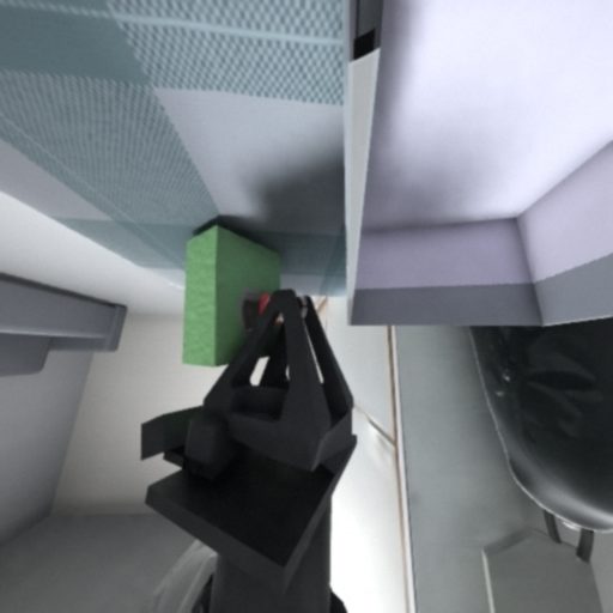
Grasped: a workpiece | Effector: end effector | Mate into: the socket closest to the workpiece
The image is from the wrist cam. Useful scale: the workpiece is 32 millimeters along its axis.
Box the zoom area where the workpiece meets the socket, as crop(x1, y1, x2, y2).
crop(210, 260, 330, 380)
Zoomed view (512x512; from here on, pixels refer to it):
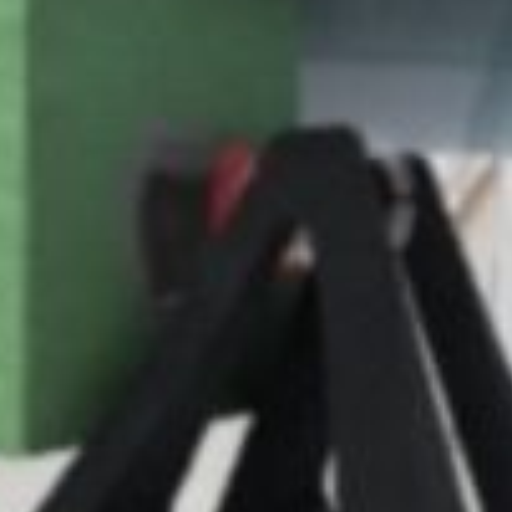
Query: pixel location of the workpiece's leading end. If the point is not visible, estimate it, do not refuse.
(252, 216)
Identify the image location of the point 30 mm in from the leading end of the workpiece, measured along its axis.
(397, 197)
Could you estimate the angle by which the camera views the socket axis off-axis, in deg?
42.8°
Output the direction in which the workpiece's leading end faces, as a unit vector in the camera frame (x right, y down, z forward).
[-0.83, 0.10, 0.54]
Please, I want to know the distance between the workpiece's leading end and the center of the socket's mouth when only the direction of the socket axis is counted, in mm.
6.2 mm
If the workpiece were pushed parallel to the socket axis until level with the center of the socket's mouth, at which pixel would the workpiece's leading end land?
(226, 219)
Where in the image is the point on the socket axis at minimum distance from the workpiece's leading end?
(226, 218)
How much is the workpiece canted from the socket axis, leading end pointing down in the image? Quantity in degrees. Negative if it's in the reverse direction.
0.1
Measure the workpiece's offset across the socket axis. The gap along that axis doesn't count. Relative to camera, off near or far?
Far
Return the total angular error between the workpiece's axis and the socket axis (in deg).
0.3°
